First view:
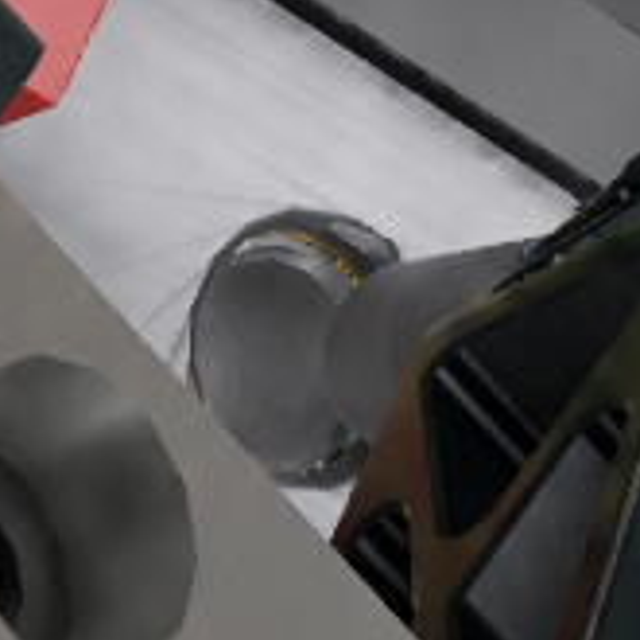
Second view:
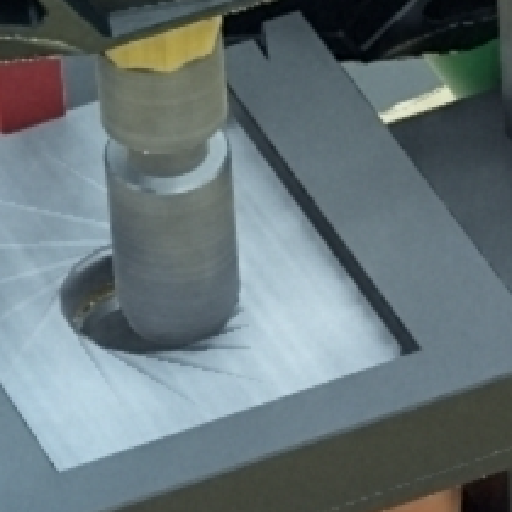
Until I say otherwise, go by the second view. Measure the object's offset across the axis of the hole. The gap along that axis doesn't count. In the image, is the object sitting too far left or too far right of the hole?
Right
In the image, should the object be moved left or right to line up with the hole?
Left
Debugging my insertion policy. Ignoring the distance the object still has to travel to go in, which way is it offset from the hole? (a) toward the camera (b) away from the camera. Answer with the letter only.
a
